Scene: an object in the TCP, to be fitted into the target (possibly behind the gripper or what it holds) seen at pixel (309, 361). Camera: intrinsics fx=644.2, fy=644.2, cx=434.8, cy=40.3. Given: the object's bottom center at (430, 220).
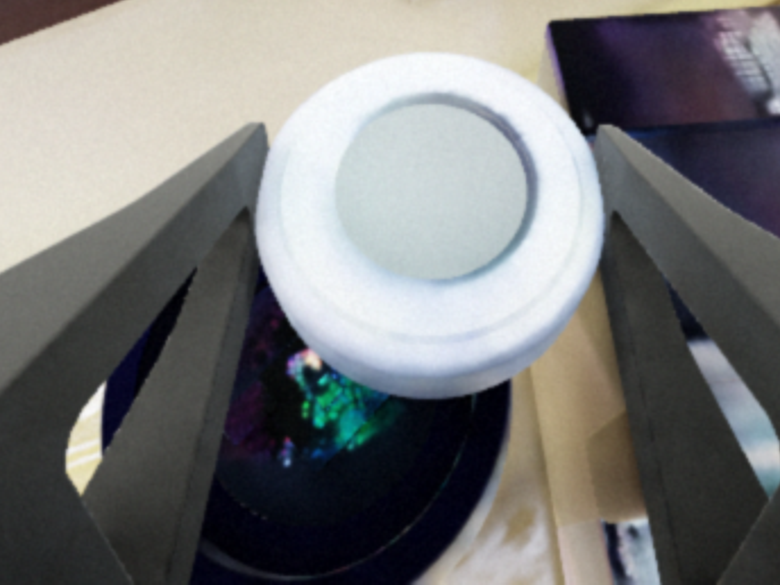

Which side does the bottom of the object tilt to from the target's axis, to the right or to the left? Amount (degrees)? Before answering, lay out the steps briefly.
Bottom at (430, 220)
10 mm back along its center line: (430, 195)
If it were straight, that would be at (429, 196)
The difference has a component of 1.0 px to the right
At about 5.66 px/mm, that's 1.0 / 5.66 = 0.2 mm
Its back end leans asin(0.2 / 10) = 1° that way, so its bottom points to the left
Answer: 1° left
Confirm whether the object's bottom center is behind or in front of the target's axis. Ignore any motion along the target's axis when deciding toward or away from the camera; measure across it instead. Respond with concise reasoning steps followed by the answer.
Bottom at (430, 220), target at (309, 361)
Gap along the axis ≈ 14.2 mm
Pushed straight in, it lands at (430, 248)
Its miss has a component of 73.4 px away from the viewer
Scale that way ≈ 5.22 px/mm
Offset = 73.4 / 5.22 = 14.1 mm
Answer: Behind
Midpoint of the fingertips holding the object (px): (431, 150)
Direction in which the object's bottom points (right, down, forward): [-0.01, 0.65, 0.76]
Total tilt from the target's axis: 2°
